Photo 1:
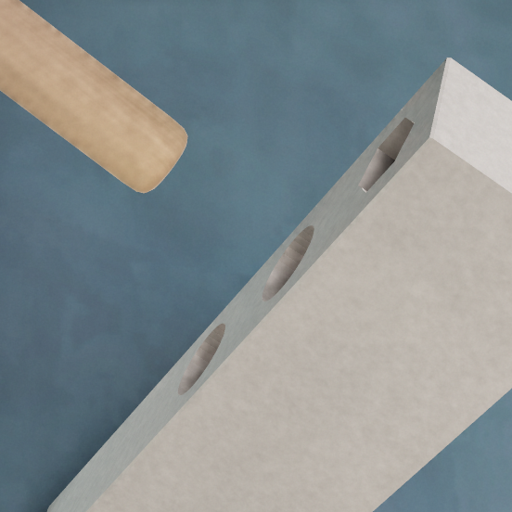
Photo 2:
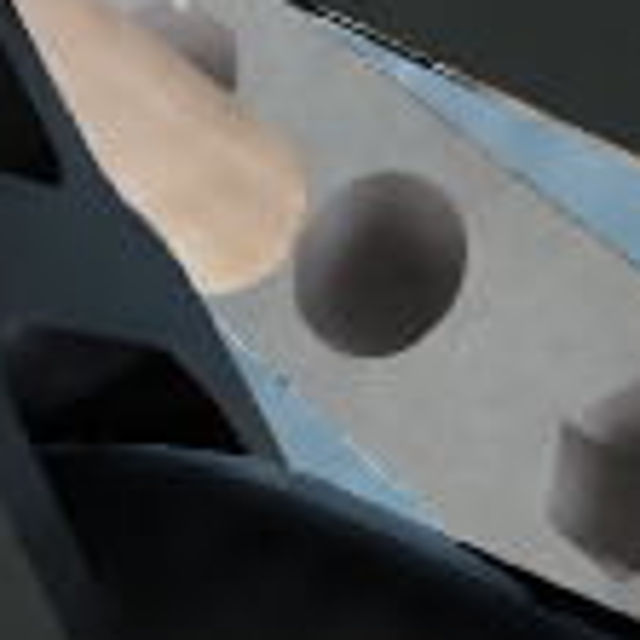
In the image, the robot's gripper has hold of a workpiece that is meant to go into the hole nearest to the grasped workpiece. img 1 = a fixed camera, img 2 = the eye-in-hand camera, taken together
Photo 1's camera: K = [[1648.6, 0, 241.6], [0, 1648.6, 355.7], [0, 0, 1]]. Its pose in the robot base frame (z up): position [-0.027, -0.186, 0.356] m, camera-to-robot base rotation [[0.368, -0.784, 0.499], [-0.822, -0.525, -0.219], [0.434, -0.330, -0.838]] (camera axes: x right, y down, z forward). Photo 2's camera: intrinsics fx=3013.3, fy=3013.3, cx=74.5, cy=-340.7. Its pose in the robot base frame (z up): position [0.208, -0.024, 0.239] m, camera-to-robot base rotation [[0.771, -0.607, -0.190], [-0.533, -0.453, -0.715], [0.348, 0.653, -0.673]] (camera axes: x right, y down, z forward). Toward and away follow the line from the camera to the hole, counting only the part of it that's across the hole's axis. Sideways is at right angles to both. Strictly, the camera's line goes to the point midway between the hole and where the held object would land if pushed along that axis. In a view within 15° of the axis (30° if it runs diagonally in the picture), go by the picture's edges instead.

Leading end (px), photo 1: [168, 166]
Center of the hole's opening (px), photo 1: [287, 263]
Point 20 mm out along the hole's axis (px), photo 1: [200, 205]
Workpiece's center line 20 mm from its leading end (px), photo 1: [80, 99]
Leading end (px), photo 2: [232, 212]
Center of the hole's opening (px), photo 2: [378, 263]
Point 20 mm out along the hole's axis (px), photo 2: [268, 188]
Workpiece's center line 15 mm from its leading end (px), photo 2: [144, 153]
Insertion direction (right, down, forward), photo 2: [0.53, 0.45, 0.71]
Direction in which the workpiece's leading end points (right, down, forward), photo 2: [0.48, 0.44, 0.76]
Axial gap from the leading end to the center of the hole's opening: 29.7 mm
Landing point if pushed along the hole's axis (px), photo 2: [401, 322]
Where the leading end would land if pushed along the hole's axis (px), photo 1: [301, 254]
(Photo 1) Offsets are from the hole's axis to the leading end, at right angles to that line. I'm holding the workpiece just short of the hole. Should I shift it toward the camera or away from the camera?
I should shift it away from the camera.
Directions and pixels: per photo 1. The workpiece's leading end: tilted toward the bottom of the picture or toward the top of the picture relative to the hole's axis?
Down
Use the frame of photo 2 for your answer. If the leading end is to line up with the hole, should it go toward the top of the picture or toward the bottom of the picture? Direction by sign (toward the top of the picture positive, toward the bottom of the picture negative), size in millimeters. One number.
+3.2
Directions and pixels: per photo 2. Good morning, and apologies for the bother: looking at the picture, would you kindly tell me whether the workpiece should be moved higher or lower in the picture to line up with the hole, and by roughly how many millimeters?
Higher, by 3.2 mm
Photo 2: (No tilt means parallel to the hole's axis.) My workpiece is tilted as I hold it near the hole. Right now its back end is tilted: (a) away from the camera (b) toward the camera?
b
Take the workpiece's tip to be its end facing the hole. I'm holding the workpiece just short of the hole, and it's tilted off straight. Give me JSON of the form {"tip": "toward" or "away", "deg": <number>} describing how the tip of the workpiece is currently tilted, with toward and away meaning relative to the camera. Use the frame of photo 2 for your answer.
{"tip": "away", "deg": 4}
